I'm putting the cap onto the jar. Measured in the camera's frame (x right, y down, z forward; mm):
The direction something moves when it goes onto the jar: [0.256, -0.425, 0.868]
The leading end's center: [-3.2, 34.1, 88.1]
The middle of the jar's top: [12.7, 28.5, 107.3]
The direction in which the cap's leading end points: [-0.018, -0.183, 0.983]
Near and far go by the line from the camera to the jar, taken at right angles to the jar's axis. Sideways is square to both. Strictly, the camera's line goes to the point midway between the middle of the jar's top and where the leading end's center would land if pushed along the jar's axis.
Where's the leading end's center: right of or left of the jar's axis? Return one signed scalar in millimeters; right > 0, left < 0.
-10.7
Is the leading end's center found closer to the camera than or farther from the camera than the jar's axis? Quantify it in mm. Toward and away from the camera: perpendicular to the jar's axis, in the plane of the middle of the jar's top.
1.3 mm closer
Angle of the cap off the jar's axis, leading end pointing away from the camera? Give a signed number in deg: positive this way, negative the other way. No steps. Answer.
19
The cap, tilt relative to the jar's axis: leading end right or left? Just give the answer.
Left
